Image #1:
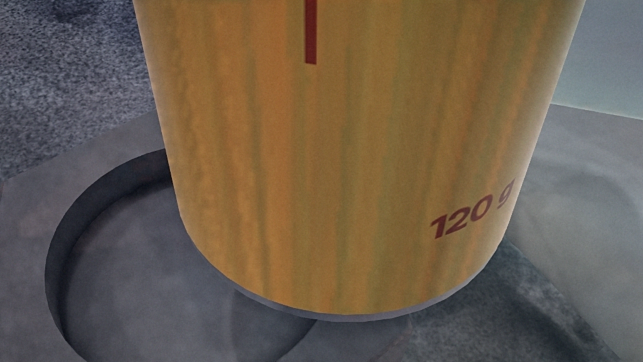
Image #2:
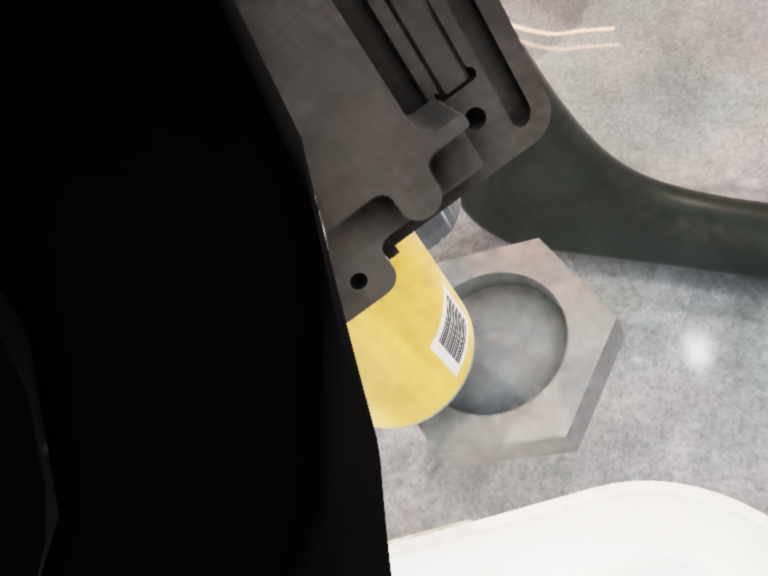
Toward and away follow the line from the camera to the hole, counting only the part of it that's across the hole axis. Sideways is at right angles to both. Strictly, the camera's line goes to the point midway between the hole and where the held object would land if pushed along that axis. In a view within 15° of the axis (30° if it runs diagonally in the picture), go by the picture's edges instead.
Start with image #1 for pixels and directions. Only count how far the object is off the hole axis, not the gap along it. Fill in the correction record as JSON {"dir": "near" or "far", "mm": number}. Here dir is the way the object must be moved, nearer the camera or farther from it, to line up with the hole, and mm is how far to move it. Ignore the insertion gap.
{"dir": "far", "mm": 2.7}
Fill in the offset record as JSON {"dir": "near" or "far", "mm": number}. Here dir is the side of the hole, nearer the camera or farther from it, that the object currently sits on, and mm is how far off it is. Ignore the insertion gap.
{"dir": "near", "mm": 2.7}
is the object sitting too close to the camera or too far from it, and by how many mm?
too close to the camera, 2.7 mm
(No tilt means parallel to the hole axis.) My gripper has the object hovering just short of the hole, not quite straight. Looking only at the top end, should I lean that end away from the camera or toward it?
Toward the camera.
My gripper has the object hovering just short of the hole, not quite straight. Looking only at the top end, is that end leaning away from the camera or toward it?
Away from the camera.
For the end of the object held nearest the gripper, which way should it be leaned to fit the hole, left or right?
right
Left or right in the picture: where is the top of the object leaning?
Left
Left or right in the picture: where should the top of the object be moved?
Right
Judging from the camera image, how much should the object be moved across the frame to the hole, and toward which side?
32.4 mm toward the left
